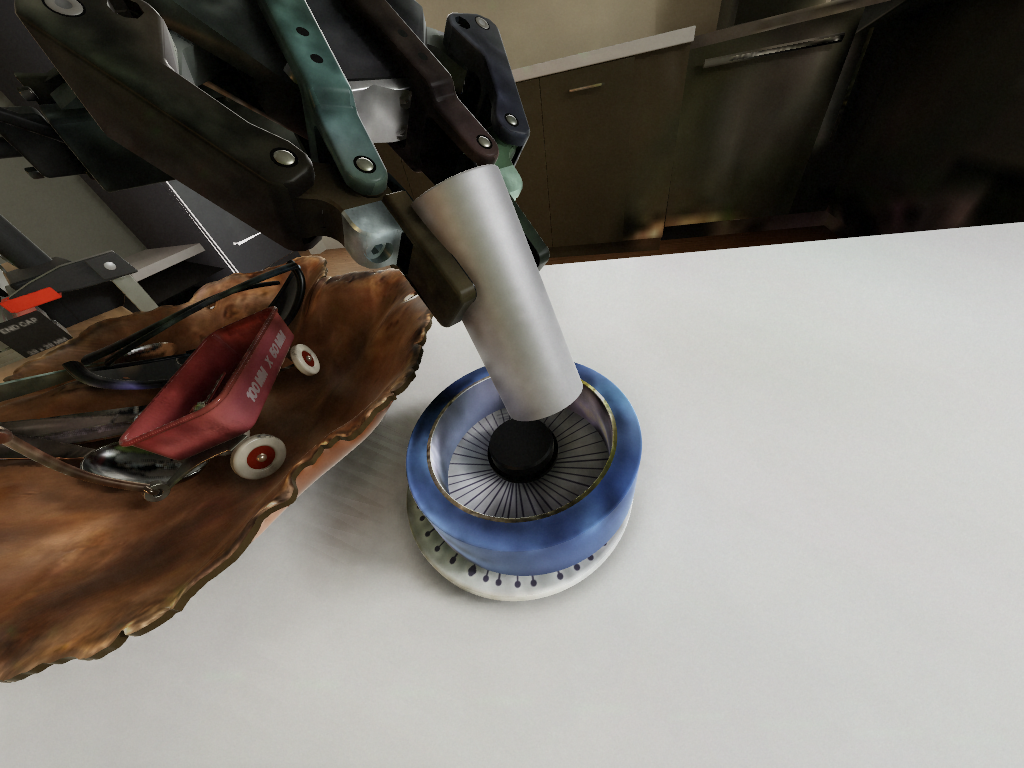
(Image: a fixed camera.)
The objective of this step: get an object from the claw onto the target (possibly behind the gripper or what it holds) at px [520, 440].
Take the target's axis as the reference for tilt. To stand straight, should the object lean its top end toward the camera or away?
toward
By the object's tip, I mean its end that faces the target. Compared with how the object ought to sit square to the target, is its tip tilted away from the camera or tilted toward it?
Toward it
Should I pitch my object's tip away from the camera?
Yes.
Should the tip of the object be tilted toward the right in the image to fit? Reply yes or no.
no
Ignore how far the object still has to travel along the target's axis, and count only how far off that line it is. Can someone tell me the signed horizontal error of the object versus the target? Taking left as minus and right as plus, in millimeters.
+13.6 mm
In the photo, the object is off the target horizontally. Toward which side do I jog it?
The left side
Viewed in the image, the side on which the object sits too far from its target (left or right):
Right
